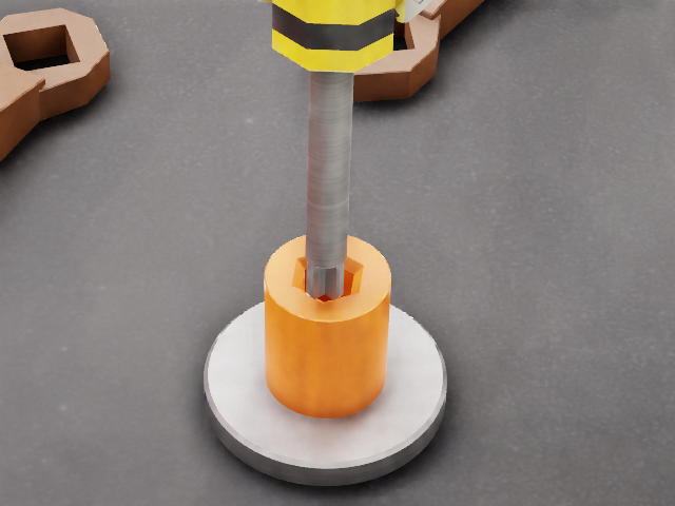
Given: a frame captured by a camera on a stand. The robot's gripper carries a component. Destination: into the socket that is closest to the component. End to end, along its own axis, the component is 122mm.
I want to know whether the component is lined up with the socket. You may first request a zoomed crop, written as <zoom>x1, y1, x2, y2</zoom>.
<zoom>210, 130, 450, 370</zoom>
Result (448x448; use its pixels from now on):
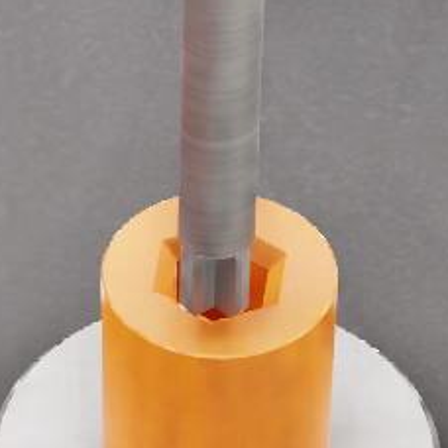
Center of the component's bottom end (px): (214, 301)
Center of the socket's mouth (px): (219, 271)
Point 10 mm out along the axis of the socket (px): (221, 211)
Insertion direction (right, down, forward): [-0.02, 0.72, 0.70]
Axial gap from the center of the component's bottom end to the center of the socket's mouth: 2.0 mm
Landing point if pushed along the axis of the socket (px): (213, 313)
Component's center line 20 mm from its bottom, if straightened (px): (216, 177)
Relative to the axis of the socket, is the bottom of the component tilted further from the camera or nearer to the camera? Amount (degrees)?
Nearer, 6.4 degrees
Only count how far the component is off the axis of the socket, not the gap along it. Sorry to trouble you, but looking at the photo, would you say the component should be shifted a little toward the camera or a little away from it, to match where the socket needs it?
away
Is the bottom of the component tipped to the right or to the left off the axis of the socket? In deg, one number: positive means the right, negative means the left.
-0.4
